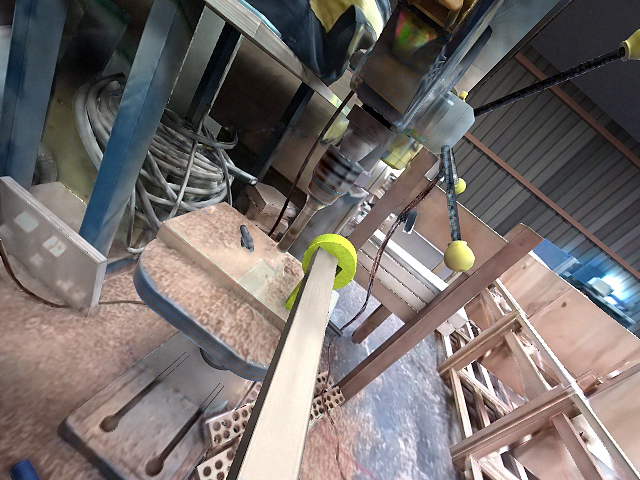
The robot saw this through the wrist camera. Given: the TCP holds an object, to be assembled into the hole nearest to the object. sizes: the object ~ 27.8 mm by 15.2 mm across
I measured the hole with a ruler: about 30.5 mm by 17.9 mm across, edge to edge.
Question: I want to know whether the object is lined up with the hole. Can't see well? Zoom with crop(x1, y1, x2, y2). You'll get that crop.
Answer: crop(290, 210, 390, 310)
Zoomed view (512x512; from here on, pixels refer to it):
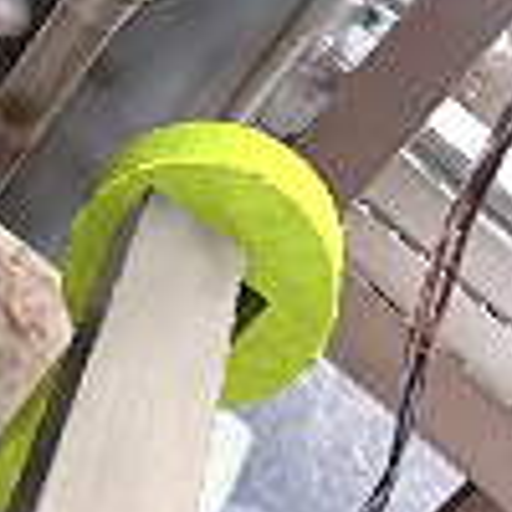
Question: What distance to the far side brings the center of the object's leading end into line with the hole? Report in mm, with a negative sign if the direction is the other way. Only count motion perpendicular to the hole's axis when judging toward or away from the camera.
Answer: +11
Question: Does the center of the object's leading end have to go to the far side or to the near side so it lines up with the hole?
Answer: far side
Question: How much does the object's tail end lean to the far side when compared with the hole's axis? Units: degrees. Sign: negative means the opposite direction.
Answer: 0
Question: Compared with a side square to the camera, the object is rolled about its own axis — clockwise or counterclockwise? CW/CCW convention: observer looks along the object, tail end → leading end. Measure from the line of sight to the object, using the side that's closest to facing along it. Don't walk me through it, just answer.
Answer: clockwise
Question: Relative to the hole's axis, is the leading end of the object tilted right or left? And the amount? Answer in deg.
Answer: 1° left
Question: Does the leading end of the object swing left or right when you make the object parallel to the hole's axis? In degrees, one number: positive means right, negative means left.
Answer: +1
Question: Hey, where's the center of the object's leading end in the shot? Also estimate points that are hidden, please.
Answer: (180, 240)
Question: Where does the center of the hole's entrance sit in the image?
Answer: (197, 288)
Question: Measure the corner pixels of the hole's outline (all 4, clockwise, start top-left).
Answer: (171, 223), (271, 303), (223, 352), (124, 274)
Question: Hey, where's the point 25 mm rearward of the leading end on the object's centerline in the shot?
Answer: (166, 289)
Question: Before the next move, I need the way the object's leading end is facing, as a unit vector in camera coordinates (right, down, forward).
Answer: [0.14, -0.37, 0.92]
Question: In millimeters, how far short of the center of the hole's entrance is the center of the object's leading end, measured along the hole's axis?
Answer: Can't tell exactly at this size: roughly 0 to 17 mm. A closer look would help.
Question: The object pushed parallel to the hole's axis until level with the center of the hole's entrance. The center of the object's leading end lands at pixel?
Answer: (180, 240)
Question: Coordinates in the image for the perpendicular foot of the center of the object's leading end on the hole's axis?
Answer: (197, 289)
